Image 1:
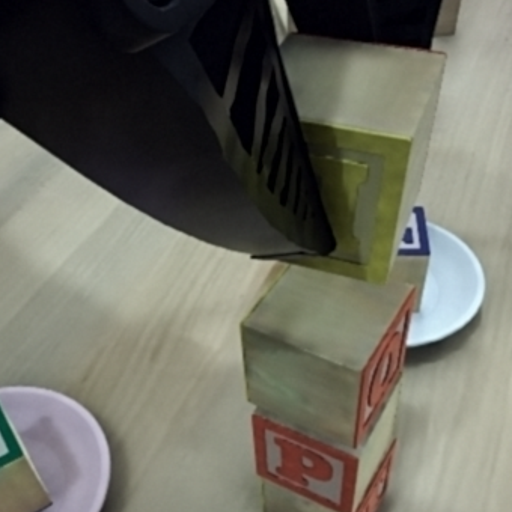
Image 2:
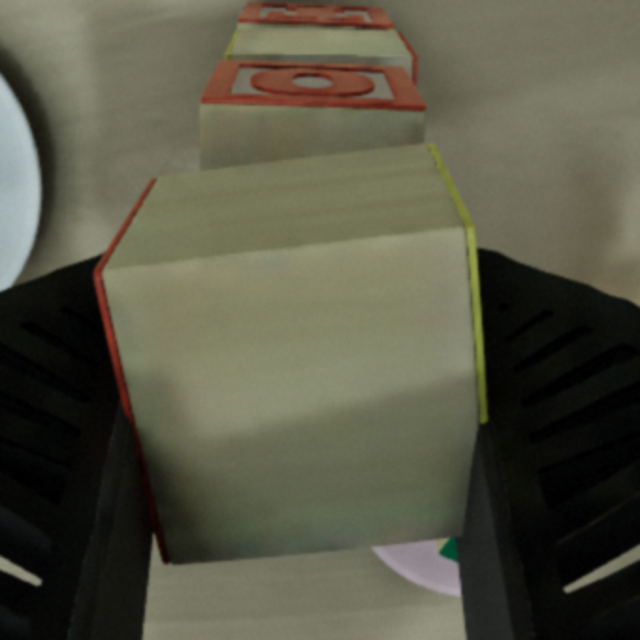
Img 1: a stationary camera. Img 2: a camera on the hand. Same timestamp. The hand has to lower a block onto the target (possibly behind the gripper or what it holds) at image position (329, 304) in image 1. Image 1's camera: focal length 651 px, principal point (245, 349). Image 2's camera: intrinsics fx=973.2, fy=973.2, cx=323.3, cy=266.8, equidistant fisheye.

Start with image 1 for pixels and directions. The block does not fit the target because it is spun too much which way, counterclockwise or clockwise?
counterclockwise
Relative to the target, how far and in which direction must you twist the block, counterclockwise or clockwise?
Twist it 10° clockwise.
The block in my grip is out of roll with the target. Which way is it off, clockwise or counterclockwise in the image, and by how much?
Counterclockwise, by 10°.
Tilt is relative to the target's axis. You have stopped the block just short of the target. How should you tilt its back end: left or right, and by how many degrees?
Left, 2°
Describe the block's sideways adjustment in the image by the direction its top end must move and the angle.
Left, 2°
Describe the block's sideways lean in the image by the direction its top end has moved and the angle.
Right, 2°
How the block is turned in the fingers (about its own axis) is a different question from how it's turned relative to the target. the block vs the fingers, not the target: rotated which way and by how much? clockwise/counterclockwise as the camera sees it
counterclockwise, 7°
